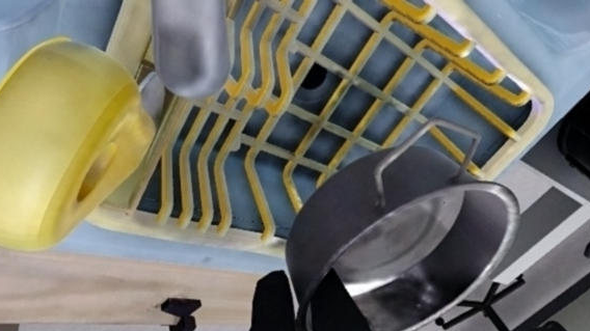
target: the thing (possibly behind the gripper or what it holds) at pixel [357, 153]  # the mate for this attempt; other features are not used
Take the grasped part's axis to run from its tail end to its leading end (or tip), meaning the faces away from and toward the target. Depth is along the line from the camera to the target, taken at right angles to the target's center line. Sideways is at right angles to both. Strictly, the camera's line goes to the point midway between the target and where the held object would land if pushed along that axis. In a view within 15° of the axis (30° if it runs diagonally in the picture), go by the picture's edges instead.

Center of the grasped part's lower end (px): (372, 222)
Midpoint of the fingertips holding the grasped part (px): (297, 278)
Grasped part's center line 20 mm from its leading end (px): (395, 254)
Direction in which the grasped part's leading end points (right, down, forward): [-0.40, -0.68, 0.62]
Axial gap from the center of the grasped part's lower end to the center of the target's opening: 15.9 mm
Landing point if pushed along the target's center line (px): (357, 198)

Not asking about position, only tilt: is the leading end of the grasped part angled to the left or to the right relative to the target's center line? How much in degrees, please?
3° left

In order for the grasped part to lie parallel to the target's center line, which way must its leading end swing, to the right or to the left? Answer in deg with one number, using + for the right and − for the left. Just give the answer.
3

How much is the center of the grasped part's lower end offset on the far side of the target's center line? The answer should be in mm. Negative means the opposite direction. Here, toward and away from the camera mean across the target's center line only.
25.0

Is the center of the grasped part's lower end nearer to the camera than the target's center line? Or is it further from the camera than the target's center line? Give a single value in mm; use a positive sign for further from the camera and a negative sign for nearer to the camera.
25.0
